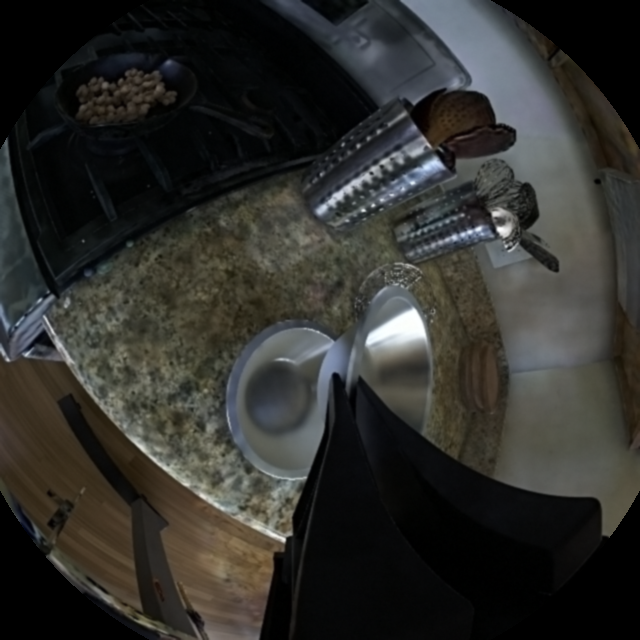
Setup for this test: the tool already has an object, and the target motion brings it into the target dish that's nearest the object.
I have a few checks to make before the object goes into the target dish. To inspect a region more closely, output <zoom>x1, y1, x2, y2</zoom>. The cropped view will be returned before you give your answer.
<zoom>180, 230, 470, 520</zoom>
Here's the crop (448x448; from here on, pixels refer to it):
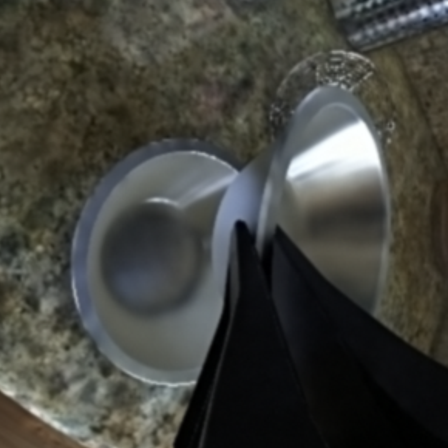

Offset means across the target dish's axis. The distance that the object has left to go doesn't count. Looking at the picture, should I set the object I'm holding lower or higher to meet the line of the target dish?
lower

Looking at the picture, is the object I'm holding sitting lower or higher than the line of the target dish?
higher

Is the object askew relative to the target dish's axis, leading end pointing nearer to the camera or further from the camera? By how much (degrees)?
10.8 degrees nearer

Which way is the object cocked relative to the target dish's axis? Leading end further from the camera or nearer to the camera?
nearer

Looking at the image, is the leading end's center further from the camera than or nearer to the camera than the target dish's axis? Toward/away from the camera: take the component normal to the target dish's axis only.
further

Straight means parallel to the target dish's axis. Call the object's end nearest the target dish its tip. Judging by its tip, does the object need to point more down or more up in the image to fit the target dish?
down

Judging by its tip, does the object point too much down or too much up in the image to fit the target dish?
up

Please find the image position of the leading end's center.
(259, 240)

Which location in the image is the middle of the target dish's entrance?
(196, 264)

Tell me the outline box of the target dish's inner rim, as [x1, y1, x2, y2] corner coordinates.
[88, 150, 274, 373]

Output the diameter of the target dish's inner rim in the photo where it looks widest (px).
223

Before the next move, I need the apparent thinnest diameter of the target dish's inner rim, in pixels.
186

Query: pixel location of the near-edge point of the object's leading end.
(210, 235)

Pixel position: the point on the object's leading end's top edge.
(266, 168)

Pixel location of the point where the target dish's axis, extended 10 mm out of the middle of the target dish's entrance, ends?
(207, 265)

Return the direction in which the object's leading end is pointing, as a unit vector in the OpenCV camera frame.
[-0.76, 0.07, 0.65]

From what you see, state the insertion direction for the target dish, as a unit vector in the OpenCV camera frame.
[-0.63, 0.18, 0.76]

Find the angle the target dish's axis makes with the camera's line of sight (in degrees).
36.5

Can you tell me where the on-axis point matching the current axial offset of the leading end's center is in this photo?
(239, 269)

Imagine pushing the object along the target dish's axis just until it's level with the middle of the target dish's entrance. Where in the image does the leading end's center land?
(215, 239)

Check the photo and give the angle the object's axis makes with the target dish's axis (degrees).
11.4
